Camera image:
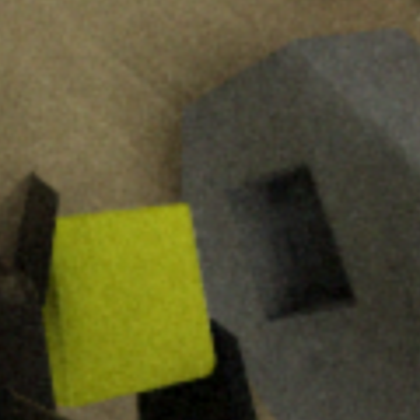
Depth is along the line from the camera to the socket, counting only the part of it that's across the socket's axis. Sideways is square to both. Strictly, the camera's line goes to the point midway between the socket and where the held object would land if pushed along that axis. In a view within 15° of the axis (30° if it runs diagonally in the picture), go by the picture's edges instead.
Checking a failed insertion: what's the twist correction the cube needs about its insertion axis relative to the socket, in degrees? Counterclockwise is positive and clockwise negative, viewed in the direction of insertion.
4°
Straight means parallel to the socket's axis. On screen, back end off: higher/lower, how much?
Higher, 6°
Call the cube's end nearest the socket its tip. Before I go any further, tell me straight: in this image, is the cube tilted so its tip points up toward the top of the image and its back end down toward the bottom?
No
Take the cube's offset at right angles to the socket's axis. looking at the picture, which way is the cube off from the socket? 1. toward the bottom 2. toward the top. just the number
1
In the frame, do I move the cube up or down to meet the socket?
up
